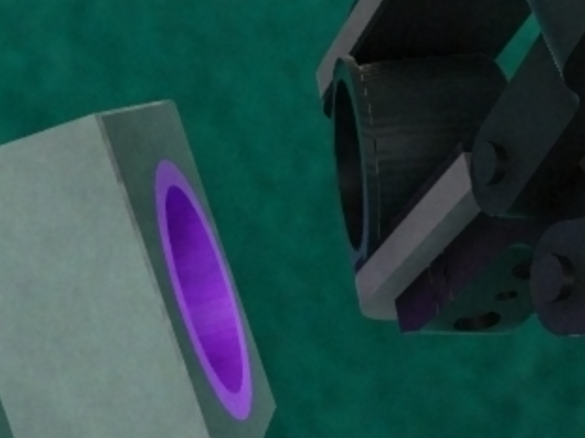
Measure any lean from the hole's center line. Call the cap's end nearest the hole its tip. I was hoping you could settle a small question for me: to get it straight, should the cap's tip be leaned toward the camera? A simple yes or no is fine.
No
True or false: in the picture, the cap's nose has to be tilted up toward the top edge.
False
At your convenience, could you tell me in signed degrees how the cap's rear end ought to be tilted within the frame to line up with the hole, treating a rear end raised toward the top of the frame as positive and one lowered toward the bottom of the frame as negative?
+12°
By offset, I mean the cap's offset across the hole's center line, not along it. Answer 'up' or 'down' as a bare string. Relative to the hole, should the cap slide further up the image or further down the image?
down
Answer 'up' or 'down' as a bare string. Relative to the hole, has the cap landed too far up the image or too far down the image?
up
